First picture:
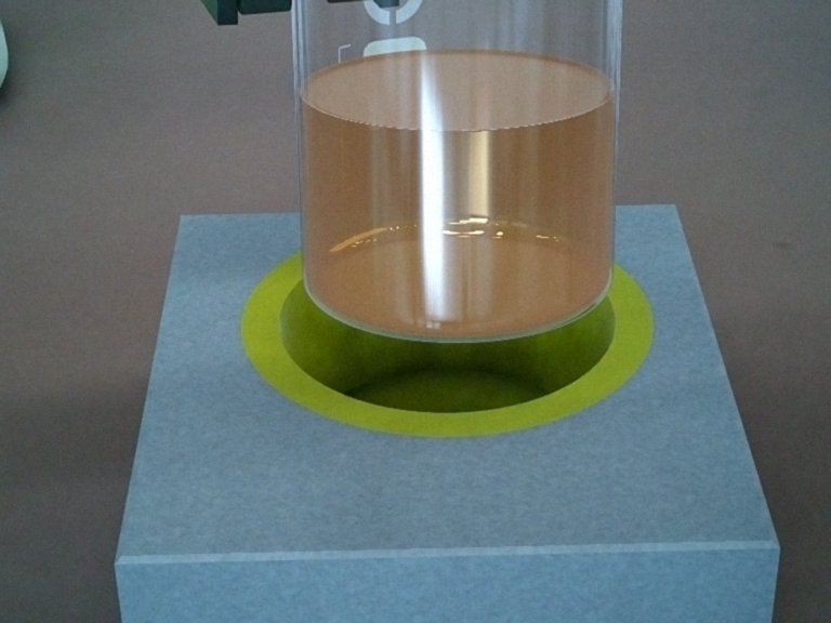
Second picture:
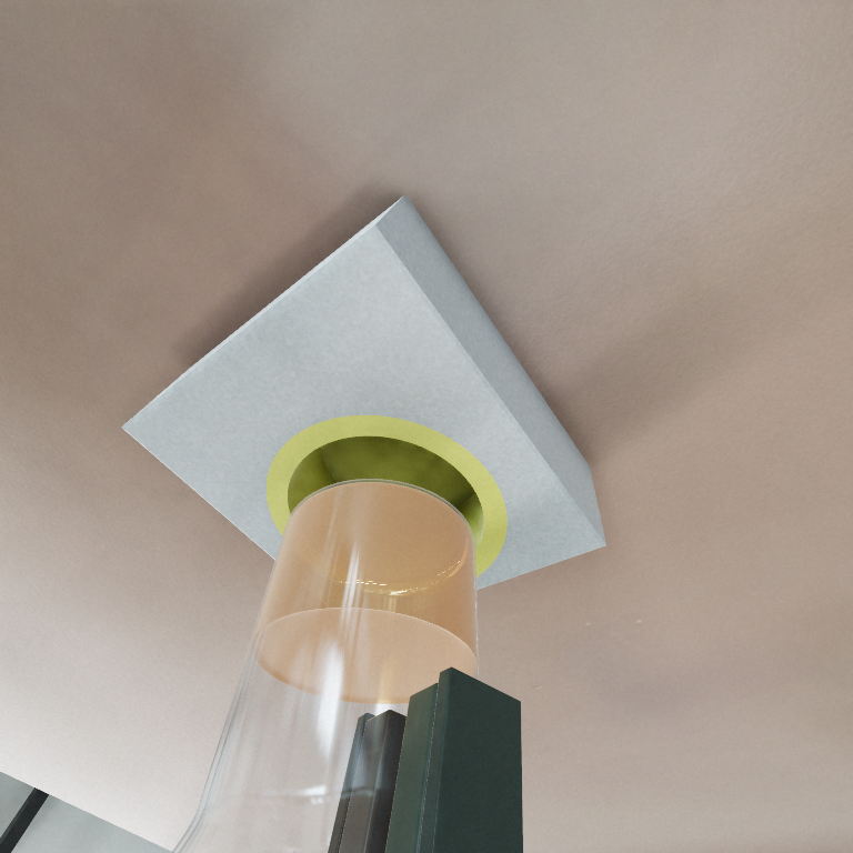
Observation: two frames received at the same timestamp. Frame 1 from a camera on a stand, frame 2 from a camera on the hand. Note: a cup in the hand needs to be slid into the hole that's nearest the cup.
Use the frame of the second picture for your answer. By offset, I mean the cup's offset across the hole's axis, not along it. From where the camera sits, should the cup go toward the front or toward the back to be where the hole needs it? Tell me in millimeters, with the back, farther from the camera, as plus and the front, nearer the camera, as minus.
-4.1 mm

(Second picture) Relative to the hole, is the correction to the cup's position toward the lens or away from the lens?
Toward the lens

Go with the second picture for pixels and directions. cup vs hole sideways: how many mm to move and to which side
0.9 mm, left

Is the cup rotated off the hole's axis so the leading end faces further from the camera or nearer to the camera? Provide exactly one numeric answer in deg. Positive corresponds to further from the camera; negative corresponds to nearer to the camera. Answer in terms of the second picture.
-6

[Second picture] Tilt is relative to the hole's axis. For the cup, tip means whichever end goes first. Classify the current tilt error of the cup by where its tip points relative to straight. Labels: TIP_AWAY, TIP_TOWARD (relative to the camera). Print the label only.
TIP_TOWARD

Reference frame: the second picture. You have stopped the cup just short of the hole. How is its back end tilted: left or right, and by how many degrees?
Right, 7°

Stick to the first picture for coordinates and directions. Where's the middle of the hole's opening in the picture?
[446, 316]

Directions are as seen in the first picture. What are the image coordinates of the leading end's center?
[457, 289]

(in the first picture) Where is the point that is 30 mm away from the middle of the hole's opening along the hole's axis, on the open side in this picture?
[445, 198]

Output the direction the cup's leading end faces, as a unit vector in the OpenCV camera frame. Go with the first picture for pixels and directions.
[0.01, 0.93, 0.37]

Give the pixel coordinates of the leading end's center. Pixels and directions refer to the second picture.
[381, 535]

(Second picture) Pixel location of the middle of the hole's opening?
[384, 517]

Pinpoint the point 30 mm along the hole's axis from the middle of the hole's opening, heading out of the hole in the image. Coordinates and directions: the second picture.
[365, 582]

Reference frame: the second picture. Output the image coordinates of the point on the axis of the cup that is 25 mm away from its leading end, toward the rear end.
[373, 596]

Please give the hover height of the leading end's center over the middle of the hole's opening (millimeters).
5.0

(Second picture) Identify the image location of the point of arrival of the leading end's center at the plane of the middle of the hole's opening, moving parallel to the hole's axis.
[384, 525]

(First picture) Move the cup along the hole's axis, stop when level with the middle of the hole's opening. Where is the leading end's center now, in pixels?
[457, 308]
